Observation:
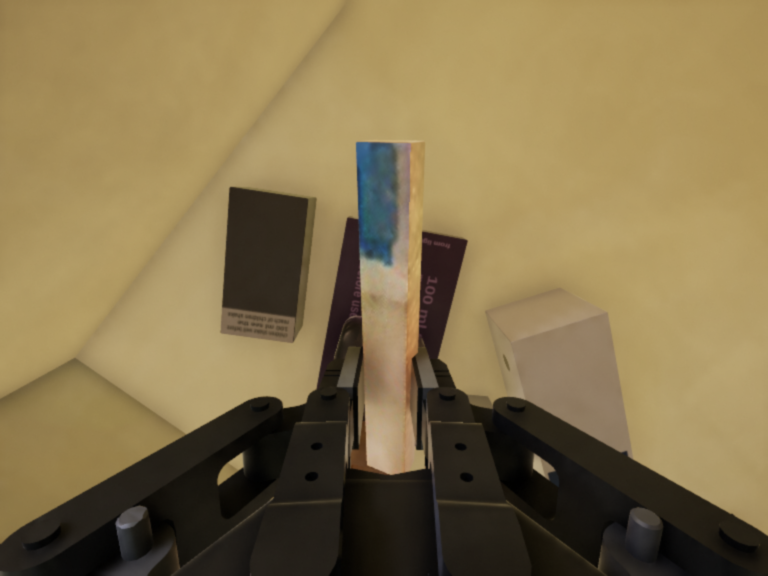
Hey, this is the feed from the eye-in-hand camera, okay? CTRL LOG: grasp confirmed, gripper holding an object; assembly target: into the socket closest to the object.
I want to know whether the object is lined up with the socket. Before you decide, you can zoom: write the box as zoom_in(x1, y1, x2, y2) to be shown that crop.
zoom_in(310, 350, 500, 540)
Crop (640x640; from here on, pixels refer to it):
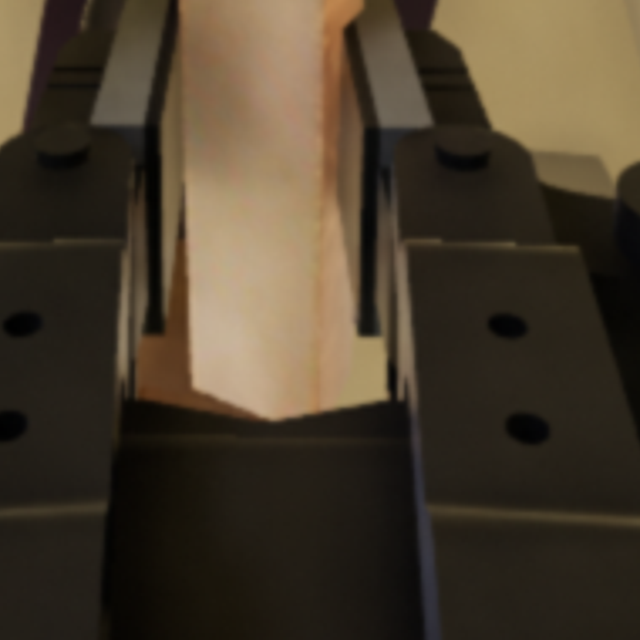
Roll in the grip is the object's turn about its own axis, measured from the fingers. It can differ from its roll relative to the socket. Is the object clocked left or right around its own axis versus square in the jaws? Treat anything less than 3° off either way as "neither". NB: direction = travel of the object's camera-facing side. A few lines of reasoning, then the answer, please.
Across its leading end, its midline runs from [211, 355] to [335, 405]
Square in the fingers, that would run from [203, 379] to [340, 380]
So it's rolled about 26° left
Answer: Left
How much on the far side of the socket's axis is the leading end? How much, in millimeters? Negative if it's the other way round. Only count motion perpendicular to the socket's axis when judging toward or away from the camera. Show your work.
Leading end at [272, 380], socket at [208, 435]
Gap along the axis ≈ 5.0 mm
Pushed straight in, it lands at [261, 411]
Its miss has a component of 42.0 px to the far side
Scale that way ≈ 5.39 px/mm
Offset = 42.0 / 5.39 = 7.8 mm
Answer: 7.8
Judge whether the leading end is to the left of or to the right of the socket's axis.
Right
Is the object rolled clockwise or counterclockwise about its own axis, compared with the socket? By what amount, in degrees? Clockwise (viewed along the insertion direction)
Clockwise, 26°
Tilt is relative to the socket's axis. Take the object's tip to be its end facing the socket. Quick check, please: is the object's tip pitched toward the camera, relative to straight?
No
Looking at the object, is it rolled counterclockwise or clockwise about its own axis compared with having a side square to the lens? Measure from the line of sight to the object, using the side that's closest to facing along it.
Clockwise
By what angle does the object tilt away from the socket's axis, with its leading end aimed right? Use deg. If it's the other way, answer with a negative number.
13
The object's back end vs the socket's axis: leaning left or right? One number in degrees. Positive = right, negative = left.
-13
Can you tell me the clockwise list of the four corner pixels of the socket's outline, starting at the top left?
[139, 384], [277, 414], [282, 490], [132, 458]
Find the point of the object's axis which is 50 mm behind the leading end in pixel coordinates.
[275, 63]
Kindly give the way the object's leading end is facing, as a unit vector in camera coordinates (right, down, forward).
[0.00, 0.92, 0.40]
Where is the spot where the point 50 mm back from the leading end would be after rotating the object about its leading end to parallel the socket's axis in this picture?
[382, 41]
